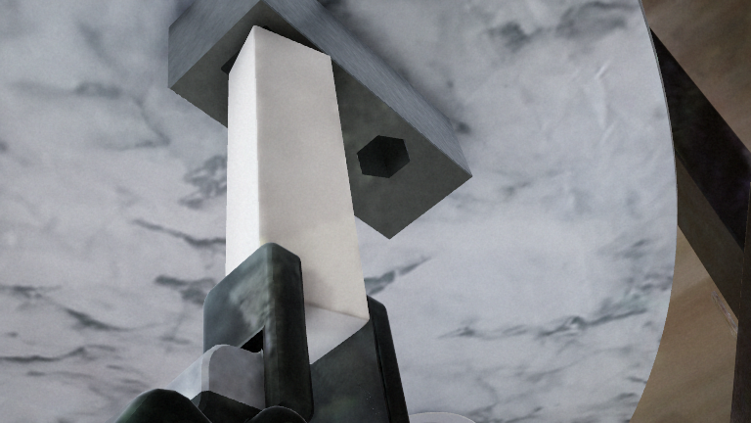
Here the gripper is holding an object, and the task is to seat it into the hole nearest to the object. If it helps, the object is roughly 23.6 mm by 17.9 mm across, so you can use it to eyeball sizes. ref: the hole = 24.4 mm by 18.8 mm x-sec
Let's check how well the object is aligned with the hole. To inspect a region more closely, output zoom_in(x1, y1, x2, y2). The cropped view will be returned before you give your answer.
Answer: zoom_in(90, 0, 470, 380)
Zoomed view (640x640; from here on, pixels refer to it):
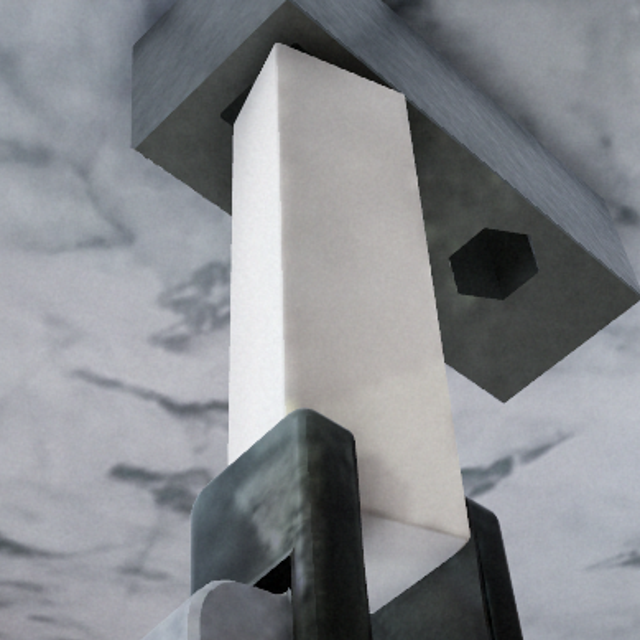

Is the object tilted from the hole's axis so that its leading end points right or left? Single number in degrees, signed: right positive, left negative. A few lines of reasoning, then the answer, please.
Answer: Leading end at (319, 109)
50 mm back along its center line: (332, 307)
If it were straight, that would be at (351, 304)
The difference has a component of 19.5 px left
At about 7.18 px/mm, that's 19.5 / 7.18 = 2.7 mm
Its rear end leans asin(2.7 / 50) = 3° that way, so its leading end points right
So: 3

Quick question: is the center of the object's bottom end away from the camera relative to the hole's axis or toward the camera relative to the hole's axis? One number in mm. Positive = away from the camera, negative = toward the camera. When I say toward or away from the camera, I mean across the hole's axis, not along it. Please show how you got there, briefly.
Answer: Leading end at (319, 109), hole at (310, 121)
Gap along the axis ≈ 2.5 mm
Pushed straight in, it lands at (317, 101)
Its miss has a component of 18.6 px toward the camera
Scale that way ≈ 5.09 px/mm
Offset = 18.6 / 5.09 = 3.7 mm
So: -3.7

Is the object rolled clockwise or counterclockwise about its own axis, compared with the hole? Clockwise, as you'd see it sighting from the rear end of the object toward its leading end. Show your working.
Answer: Across its leading end, its midline runs from (253, 83) to (382, 134)
Matched to the hole, that would run from (266, 66) to (369, 150)
So it's rolled about 19° counterclockwise
So: Counterclockwise

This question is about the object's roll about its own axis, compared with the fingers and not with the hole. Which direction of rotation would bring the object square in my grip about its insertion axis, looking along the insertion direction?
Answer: Clockwise

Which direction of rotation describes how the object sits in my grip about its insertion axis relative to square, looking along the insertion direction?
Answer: Counterclockwise

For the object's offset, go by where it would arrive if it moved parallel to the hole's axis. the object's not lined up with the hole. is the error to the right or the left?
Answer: to the right

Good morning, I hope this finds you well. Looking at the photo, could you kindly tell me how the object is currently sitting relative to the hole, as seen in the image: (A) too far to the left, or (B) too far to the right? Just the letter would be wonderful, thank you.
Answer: B

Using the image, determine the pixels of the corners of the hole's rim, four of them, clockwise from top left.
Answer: (217, 115), (295, 41), (399, 126), (323, 194)

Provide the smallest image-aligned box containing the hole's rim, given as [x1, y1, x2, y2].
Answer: [217, 41, 399, 194]

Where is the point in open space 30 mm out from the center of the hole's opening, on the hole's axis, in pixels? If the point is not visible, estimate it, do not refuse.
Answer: (326, 229)

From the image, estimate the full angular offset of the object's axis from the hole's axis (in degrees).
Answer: 3°
